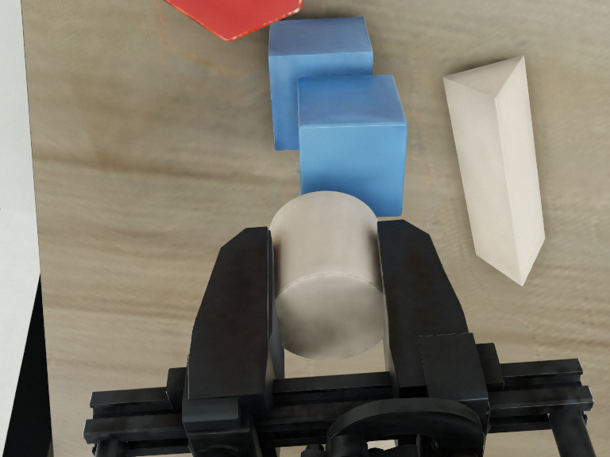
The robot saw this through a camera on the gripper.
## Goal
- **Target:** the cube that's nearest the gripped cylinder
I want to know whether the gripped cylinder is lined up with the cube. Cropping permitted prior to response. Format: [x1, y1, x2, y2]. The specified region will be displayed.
[180, 100, 460, 380]
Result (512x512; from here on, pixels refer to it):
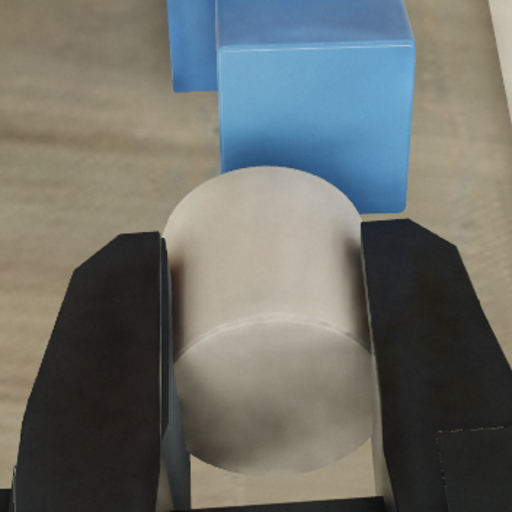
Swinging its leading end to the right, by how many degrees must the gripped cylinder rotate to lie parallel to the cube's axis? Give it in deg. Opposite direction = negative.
0
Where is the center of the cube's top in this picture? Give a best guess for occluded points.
[315, 134]
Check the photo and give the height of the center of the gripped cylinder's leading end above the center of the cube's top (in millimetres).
7
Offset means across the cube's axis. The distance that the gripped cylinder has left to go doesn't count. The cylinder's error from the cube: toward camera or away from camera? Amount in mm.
Away from camera, 13 mm.
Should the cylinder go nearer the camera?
Yes
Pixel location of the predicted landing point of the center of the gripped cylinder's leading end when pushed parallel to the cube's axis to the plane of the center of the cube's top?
[261, 217]
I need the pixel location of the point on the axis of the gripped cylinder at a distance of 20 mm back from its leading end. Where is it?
[270, 343]
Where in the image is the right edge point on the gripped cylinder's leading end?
[365, 235]
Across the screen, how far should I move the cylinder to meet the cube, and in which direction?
9 mm to the right
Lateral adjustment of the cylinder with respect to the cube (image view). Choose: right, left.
Right
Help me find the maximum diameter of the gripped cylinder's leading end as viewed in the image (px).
205
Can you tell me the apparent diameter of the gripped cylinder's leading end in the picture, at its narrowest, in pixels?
156
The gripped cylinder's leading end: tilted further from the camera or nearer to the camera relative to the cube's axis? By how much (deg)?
4 degrees nearer
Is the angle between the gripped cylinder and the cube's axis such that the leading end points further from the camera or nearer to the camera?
nearer
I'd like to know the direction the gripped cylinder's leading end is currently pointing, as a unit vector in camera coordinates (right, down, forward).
[-0.02, -0.63, 0.78]
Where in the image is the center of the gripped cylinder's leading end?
[263, 245]
